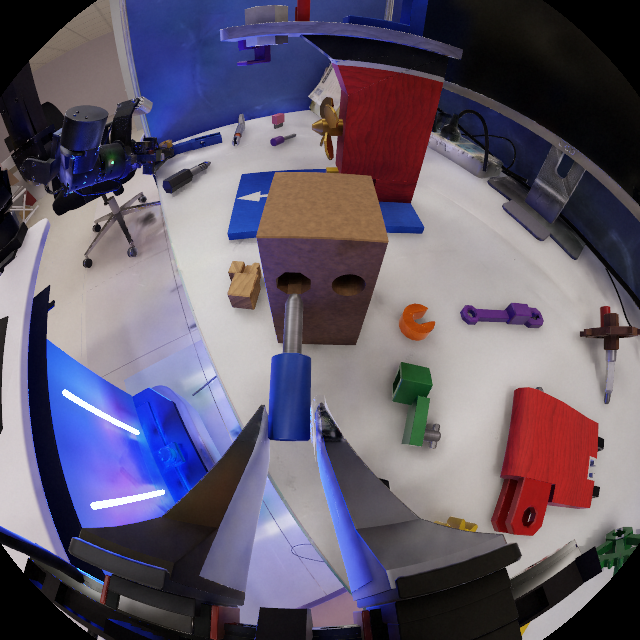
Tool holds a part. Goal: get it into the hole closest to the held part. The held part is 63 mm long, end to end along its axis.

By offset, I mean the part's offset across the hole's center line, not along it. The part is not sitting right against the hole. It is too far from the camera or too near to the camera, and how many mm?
Too near to the camera, by 5.2 mm.
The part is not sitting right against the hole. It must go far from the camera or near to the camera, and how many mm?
Far from the camera, by 5.2 mm.
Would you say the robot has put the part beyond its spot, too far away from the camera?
No
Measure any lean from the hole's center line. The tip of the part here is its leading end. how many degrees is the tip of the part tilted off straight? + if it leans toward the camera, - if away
+7°
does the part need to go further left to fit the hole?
yes
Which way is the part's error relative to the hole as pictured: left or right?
Right
